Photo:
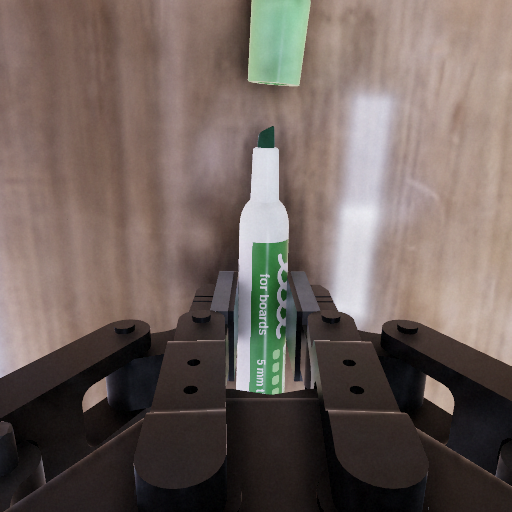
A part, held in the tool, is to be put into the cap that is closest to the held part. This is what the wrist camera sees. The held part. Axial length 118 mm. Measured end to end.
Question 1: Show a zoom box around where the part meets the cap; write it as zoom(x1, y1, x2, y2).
zoom(160, 50, 360, 250)
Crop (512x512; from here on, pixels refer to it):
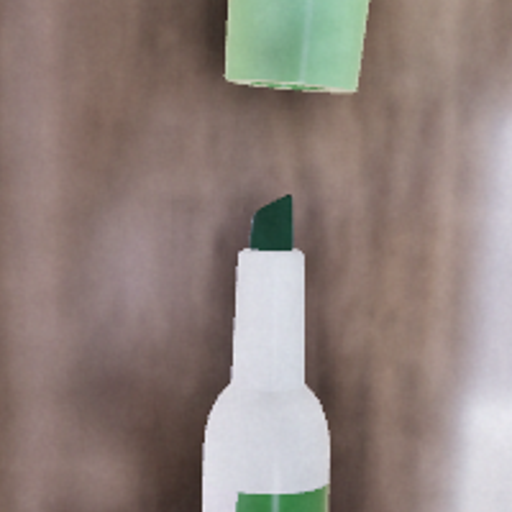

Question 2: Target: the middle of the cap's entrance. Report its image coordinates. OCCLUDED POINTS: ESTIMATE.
(290, 86)

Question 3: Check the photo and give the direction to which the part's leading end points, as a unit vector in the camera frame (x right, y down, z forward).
[0.02, -0.95, -0.30]

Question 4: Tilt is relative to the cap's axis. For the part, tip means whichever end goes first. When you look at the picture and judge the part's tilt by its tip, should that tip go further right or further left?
The tip should go further right.

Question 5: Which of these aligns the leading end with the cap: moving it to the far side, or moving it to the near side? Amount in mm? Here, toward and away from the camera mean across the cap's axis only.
Can't tell exactly from this view: somewhere between 8 mm to the near side and 17 mm to the far side. I'd look again from closer, or from another side.

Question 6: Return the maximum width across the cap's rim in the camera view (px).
81

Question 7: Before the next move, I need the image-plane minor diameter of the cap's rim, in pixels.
4

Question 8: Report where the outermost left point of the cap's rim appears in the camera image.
(249, 82)

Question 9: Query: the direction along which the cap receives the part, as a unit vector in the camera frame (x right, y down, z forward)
[0.09, -0.95, -0.31]

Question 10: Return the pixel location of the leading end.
(279, 194)

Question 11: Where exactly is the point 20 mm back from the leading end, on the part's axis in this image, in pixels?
(275, 361)

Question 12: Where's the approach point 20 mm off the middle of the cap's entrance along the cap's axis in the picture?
(274, 258)

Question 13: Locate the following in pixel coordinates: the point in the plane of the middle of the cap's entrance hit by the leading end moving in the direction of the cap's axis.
(289, 85)

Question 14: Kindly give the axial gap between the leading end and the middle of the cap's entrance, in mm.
12
